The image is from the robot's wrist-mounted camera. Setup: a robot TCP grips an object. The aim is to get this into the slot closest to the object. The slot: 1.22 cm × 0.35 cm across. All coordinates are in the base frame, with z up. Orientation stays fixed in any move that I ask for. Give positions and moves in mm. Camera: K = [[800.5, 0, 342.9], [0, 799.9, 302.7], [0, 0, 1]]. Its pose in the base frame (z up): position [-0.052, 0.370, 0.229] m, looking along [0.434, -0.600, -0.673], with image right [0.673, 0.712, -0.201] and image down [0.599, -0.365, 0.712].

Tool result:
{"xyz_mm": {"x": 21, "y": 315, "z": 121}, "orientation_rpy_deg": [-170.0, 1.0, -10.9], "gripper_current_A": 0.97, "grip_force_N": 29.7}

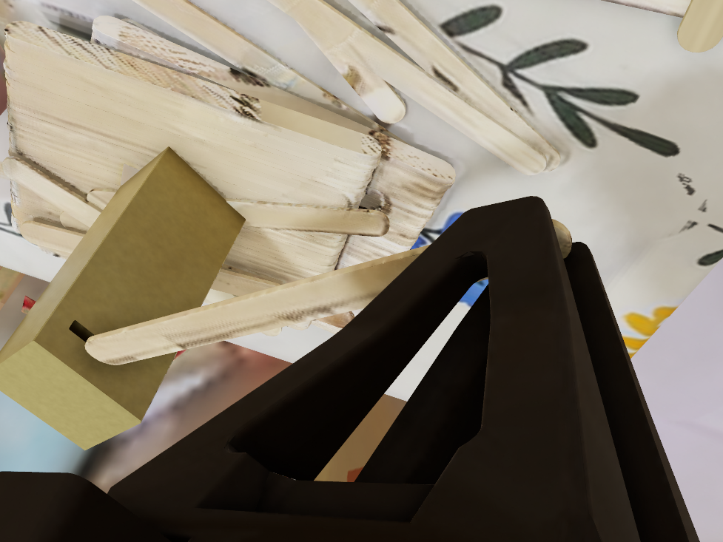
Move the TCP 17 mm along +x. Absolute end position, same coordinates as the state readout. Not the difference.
{"x": 38, "y": 315, "z": 121}
